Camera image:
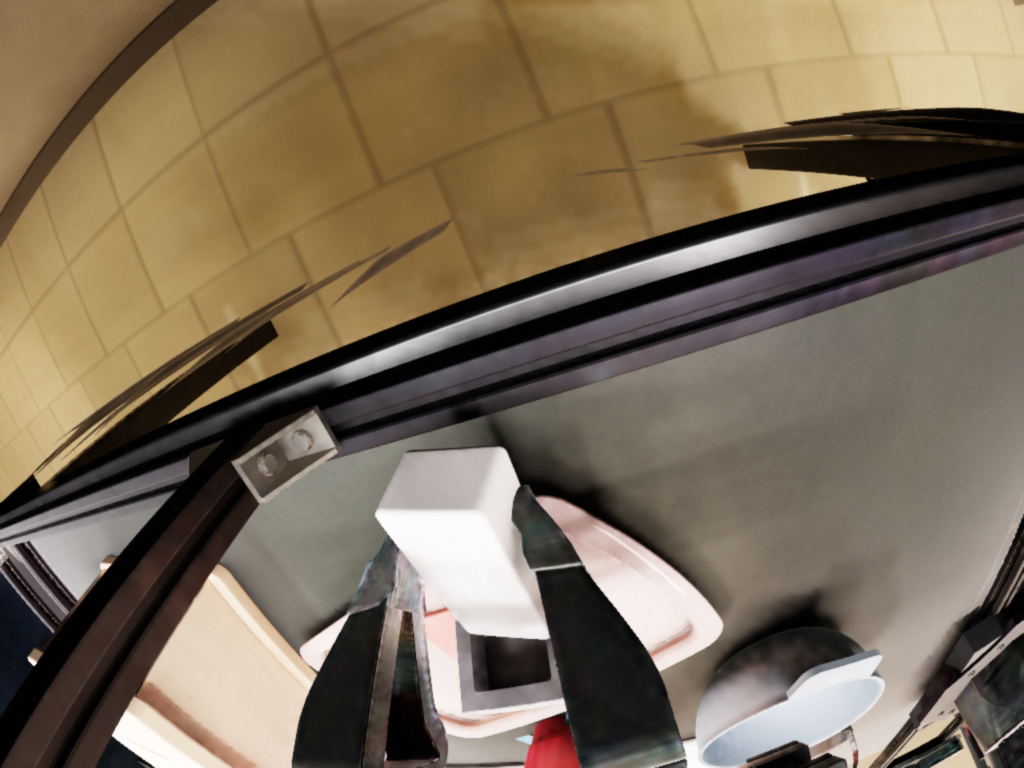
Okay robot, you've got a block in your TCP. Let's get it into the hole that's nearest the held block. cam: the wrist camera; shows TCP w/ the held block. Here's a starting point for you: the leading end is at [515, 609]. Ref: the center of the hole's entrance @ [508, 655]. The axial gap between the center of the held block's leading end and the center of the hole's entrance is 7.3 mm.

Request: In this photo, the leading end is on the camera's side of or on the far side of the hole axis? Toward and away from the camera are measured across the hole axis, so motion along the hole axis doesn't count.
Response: camera's side
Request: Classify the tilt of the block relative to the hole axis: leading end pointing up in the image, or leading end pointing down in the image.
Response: down
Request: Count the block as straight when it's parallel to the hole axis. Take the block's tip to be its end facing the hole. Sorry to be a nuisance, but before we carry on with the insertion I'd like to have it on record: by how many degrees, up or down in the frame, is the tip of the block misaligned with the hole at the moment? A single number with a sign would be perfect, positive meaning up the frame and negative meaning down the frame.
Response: -18°
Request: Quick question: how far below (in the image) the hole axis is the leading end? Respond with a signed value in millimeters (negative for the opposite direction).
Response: -18
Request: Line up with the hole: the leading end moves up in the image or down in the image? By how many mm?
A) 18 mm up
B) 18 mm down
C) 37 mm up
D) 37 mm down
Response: B
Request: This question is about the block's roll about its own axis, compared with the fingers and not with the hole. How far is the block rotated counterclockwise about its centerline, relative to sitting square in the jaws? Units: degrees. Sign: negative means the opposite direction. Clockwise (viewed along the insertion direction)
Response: -16
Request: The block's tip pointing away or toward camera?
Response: away
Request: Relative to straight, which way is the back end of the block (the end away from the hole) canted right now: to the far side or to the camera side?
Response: Camera side
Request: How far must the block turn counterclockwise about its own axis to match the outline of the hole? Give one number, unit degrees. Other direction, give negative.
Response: 13
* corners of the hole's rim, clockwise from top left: [469, 632], [542, 615], [552, 680], [474, 692]
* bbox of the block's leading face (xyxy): [468, 579, 561, 641]
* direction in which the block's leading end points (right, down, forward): [0.28, 0.79, 0.54]
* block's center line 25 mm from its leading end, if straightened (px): [477, 594]
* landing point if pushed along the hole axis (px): [524, 612]
